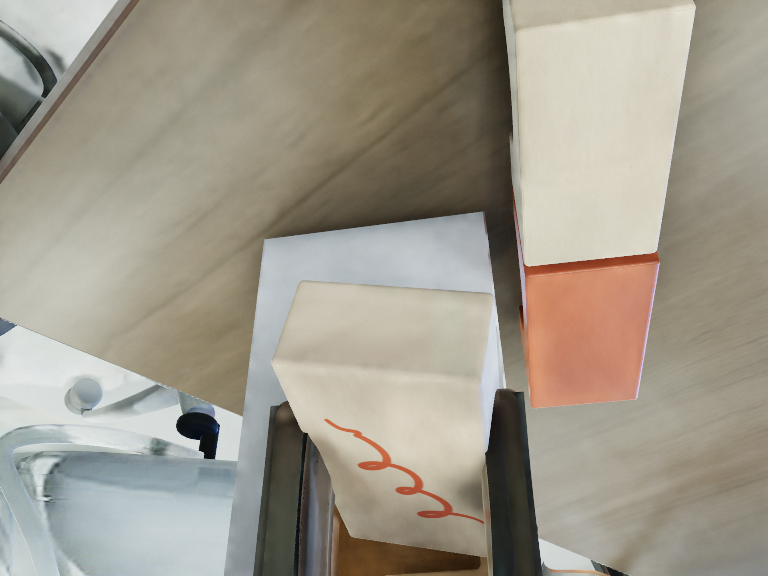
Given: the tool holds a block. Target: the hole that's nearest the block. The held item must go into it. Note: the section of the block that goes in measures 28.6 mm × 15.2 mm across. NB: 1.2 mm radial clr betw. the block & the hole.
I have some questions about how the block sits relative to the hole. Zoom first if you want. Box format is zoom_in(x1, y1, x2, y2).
zoom_in(290, 216, 650, 576)
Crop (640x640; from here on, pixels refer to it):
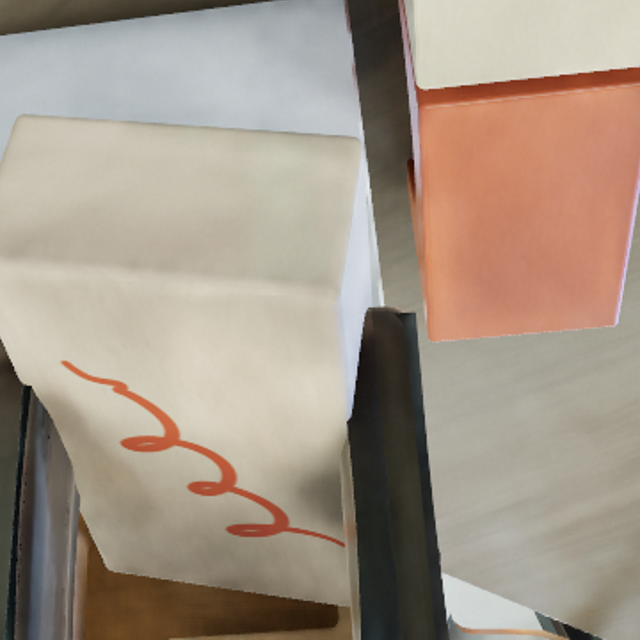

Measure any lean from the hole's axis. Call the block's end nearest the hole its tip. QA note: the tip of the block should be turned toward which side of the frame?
Right

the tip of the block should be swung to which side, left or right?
right

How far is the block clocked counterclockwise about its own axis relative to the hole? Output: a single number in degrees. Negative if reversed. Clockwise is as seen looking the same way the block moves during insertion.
-12

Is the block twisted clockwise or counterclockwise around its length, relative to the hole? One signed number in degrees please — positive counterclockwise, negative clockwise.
-12

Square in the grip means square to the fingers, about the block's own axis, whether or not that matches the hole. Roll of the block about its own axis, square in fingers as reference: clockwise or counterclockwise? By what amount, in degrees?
clockwise, 11 degrees
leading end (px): [245, 524]
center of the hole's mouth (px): [192, 557]
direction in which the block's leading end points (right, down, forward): [0.15, 0.63, 0.76]
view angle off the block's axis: 24 degrees
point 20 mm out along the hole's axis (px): [160, 480]
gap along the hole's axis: 2.9 mm
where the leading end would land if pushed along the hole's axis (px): [249, 535]
